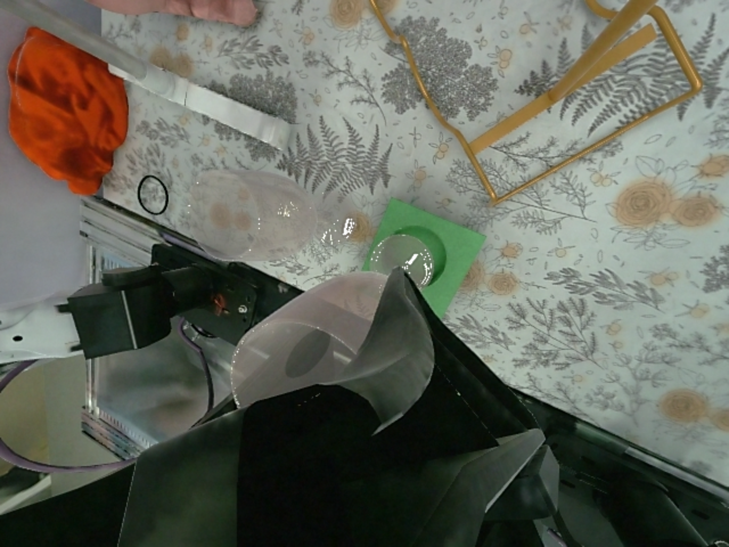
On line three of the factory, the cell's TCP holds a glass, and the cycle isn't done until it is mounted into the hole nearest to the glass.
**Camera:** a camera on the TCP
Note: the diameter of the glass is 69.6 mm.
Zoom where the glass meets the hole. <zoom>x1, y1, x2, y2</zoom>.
<zoom>250, 170, 530, 450</zoom>
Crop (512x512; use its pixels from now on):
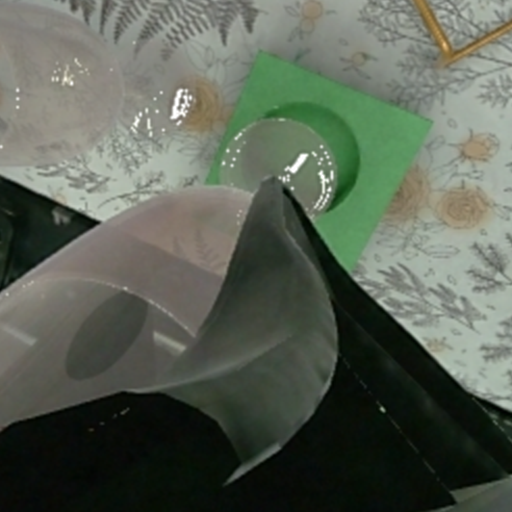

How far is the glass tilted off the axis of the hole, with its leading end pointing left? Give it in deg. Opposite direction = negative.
0

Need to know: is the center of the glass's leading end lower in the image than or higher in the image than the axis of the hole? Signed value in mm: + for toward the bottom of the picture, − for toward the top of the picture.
+8

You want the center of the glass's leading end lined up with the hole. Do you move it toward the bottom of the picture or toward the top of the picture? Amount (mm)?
8 mm up

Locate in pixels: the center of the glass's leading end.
(276, 176)

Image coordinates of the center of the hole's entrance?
(298, 161)

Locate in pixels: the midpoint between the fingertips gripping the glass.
(178, 223)

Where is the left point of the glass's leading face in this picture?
(220, 173)

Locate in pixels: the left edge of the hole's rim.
(240, 159)

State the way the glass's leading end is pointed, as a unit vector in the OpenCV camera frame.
[0.28, -0.22, 0.94]

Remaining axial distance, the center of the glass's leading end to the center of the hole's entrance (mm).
Can't tell exactly from nearly end-on: roughly 0 to 19 mm. A side view would settle it.

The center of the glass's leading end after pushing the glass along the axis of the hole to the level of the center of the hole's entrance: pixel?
(278, 174)

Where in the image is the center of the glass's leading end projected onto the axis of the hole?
(297, 163)
